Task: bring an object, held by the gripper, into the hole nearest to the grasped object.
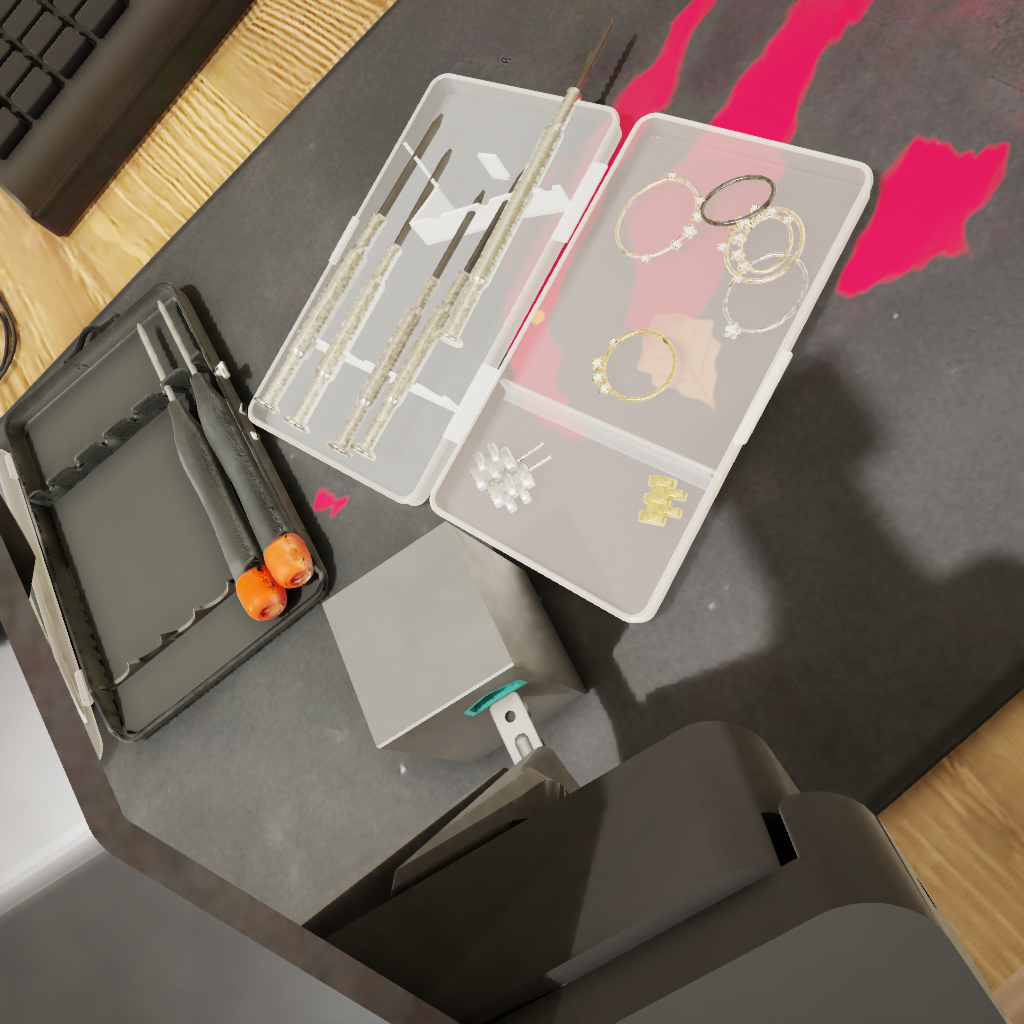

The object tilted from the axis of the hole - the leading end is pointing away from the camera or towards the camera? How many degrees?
0 deg
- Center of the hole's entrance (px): (493, 697)
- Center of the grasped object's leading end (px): (502, 697)
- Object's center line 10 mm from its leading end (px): (524, 744)
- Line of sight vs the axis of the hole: 72 deg
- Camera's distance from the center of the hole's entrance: 18.7 cm
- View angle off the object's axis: 72 deg
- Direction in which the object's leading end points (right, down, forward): [-0.42, -0.78, 0.46]
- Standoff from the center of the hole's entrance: 1.4 mm
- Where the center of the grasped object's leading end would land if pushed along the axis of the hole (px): (499, 691)
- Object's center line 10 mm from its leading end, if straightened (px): (524, 744)
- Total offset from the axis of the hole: 2.3 mm
